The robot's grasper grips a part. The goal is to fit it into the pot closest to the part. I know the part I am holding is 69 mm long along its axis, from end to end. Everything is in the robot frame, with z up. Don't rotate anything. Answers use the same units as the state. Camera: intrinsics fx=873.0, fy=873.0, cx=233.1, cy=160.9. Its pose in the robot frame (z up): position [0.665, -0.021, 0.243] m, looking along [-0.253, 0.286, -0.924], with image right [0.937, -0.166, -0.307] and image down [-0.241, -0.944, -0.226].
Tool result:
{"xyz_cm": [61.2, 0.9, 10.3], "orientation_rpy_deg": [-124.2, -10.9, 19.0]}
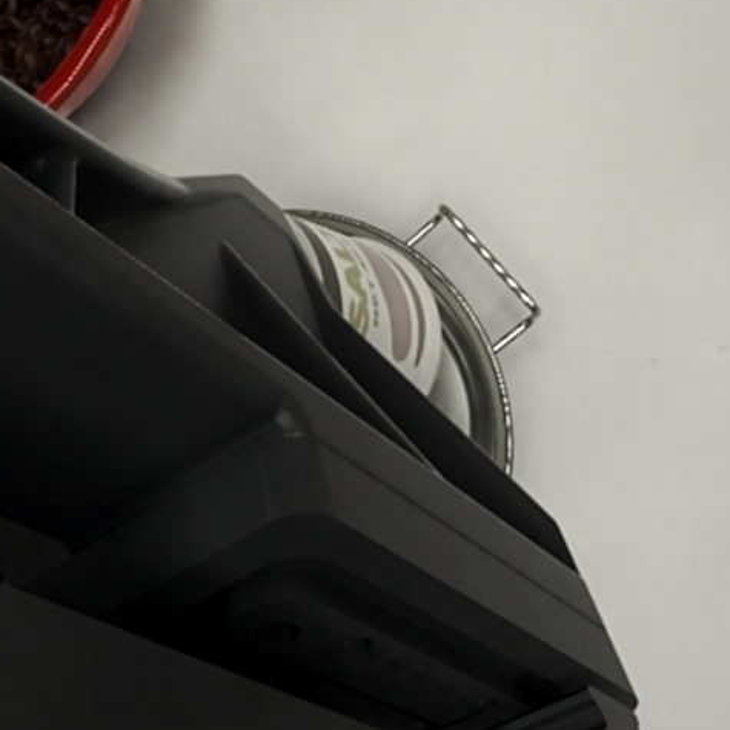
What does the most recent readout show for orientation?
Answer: [-124.2, -10.9, 19.0]

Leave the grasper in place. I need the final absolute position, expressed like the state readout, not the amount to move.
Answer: [61.2, 0.9, 10.3]
